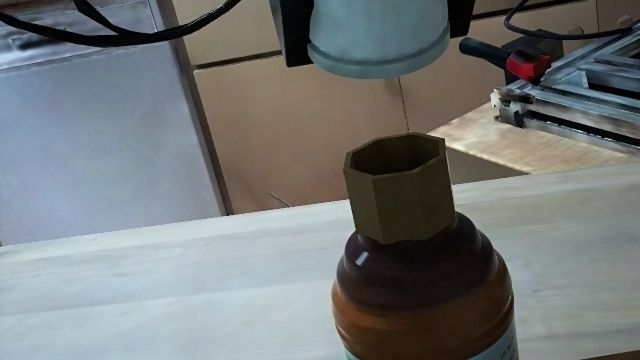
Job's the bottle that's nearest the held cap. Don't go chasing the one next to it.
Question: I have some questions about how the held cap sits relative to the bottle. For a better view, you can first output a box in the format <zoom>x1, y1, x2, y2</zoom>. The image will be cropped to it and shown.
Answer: <zoom>230, 0, 540, 310</zoom>
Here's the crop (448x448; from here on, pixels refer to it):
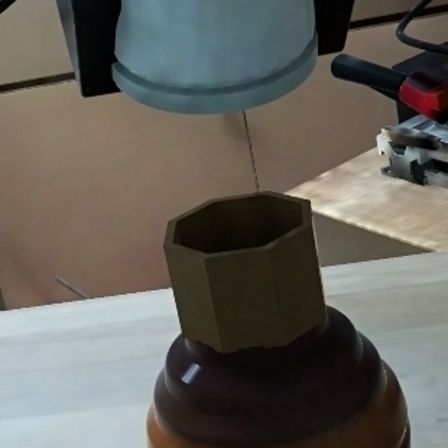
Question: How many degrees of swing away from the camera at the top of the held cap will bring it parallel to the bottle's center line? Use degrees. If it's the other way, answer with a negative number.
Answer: 14
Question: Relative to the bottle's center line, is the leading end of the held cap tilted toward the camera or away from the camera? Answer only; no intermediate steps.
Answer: Away
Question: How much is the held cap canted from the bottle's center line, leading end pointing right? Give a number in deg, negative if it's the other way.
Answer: -6
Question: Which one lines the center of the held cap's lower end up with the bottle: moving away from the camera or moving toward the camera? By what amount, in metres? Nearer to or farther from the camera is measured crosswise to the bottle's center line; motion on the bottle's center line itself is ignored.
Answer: Away, 0.002 m
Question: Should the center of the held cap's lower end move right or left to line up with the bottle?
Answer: Left
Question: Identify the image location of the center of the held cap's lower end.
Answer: (213, 60)
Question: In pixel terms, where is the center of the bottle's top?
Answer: (238, 223)
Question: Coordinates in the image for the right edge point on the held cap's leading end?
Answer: (317, 49)
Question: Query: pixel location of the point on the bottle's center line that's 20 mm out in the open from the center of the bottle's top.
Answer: (215, 101)
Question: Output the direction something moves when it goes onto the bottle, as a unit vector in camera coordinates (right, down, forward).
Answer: [0.20, 0.89, 0.40]
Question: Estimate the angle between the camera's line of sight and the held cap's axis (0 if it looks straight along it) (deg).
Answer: 61°
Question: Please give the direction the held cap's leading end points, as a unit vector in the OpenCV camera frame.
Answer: [0.10, 0.78, 0.62]
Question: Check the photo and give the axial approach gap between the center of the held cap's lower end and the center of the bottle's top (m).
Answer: 0.027 m
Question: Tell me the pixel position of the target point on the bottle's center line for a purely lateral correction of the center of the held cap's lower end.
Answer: (208, 58)
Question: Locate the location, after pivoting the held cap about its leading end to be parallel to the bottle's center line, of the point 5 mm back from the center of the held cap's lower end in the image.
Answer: (207, 27)
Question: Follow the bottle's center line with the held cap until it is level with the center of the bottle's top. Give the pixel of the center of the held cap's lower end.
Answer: (243, 226)
